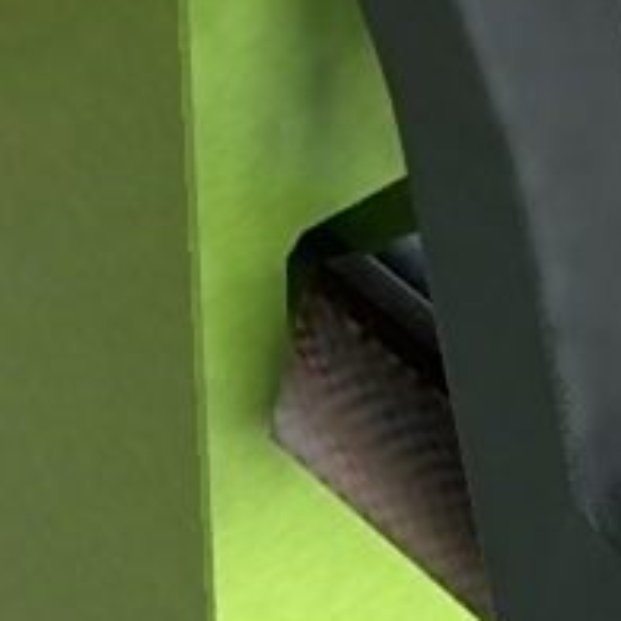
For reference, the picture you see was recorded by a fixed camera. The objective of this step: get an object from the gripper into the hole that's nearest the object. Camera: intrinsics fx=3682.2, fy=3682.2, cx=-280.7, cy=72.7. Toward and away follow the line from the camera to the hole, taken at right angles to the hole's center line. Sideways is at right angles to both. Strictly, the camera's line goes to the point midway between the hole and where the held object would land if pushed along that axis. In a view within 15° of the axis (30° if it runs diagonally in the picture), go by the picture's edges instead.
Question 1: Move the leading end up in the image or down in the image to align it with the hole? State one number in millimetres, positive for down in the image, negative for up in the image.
-2.4
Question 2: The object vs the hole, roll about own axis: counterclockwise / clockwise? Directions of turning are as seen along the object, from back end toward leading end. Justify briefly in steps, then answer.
Across its leading end, its midline runs from [331, 416] to [375, 245]
Matched to the hole, that would run from [355, 405] to [351, 255]
So it's rolled about 16° clockwise
=> Clockwise
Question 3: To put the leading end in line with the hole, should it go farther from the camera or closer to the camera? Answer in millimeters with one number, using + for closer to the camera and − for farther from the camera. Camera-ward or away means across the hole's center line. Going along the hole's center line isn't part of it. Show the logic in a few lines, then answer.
Leading end at [353, 332], hole at [370, 289]
Gap along the axis ≈ 1.2 mm
Pushed straight in, it lands at [340, 320]
Its miss has a component of 1.6 px closer to the camera
Scale that way ≈ 10.03 px/mm
Offset = 1.6 / 10.03 = 0.2 mm
=> -0.2
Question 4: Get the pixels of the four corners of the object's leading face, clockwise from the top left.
[310, 264], [439, 226], [394, 396], [268, 437]
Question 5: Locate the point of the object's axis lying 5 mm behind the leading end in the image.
[413, 383]
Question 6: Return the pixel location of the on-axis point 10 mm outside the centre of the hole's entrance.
[490, 395]
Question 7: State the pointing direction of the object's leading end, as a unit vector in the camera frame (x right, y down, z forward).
[-0.53, -0.50, 0.68]
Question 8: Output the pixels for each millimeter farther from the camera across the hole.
10.0
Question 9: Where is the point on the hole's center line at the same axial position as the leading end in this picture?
[383, 301]
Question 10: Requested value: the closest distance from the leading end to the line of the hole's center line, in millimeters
2.4
